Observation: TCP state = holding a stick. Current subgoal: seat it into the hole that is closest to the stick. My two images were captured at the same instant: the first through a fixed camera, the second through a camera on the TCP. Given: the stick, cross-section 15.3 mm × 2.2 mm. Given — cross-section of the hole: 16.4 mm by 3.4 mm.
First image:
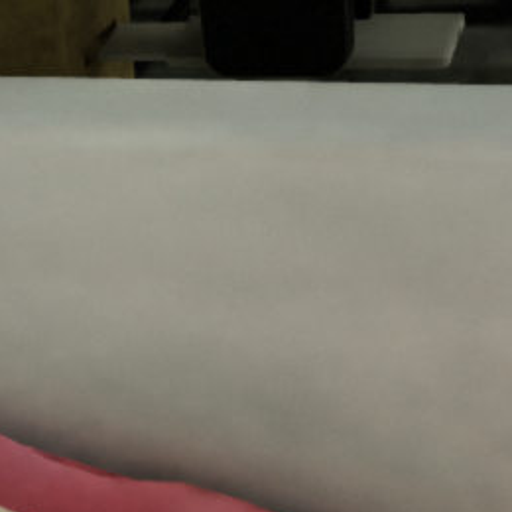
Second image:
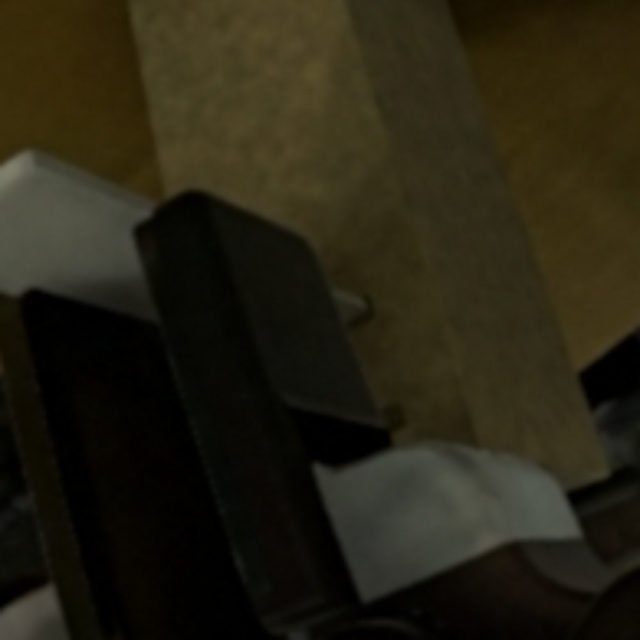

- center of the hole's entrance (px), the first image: (101, 42)
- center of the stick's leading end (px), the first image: (108, 41)
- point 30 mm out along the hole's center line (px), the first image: (277, 42)
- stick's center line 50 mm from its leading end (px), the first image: (416, 41)
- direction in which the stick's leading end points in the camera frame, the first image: [-0.89, -0.08, 0.45]
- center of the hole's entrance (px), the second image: (310, 332)
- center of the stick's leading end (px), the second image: (322, 329)
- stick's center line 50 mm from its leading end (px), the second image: (12, 221)
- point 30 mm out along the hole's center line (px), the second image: (150, 279)
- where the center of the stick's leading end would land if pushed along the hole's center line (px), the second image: (332, 333)
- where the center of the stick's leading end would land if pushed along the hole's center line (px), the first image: (95, 41)

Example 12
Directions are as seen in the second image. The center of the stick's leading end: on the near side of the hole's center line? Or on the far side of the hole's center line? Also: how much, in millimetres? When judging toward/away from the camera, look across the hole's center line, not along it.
near side, 2.8 mm

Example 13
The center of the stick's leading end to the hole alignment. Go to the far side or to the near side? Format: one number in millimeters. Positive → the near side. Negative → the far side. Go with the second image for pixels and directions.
-2.8

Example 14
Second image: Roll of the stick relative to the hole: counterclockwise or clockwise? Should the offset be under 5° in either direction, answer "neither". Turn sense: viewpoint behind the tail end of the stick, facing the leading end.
counterclockwise

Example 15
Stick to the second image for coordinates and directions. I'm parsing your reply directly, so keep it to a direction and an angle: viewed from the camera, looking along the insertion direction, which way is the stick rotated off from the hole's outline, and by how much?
counterclockwise 7°

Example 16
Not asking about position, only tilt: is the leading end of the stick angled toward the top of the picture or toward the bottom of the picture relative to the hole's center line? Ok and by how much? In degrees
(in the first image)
0°
